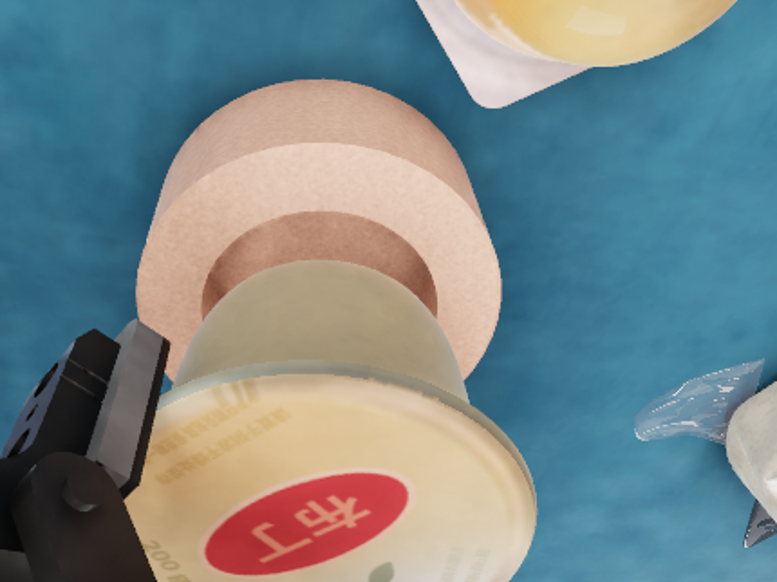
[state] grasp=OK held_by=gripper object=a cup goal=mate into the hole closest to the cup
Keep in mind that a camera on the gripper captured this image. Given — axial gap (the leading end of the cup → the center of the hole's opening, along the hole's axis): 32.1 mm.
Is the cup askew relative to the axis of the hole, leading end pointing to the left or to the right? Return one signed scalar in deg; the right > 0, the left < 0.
2.7
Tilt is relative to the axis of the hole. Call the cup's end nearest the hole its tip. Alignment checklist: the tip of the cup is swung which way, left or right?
right
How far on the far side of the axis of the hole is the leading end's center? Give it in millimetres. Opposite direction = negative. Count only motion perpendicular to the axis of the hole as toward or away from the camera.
-12.3
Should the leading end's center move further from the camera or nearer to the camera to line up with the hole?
further
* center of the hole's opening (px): (319, 315)
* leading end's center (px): (322, 356)
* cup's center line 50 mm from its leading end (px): (314, 538)
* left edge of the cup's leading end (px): (205, 356)
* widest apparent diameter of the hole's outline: 236 px
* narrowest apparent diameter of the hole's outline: 190 px
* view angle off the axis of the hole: 36.6°
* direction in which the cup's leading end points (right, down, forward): [0.02, -0.65, 0.76]
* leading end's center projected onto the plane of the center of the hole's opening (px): (320, 277)
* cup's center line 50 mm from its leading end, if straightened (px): (327, 538)
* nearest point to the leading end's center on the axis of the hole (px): (322, 396)
